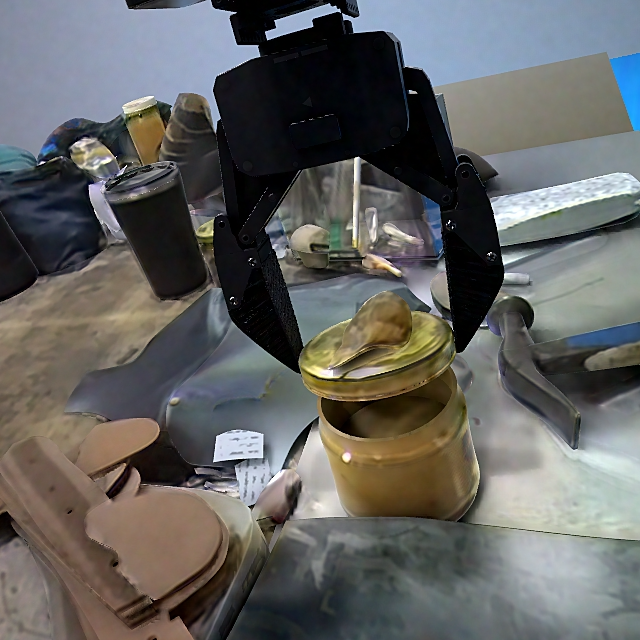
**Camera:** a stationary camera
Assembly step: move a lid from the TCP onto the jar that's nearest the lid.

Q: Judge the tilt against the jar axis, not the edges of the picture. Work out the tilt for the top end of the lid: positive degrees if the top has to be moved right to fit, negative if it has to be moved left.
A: -2°
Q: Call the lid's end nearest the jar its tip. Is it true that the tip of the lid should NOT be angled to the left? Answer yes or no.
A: yes
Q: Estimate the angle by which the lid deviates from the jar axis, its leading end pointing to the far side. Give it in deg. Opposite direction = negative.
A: -9
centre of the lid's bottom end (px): (377, 359)
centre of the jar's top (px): (385, 390)
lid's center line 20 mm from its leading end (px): (370, 326)
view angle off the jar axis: 52°
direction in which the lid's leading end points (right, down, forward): [0.23, 0.90, 0.37]
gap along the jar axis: 21 mm
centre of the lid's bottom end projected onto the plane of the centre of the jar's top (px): (385, 389)
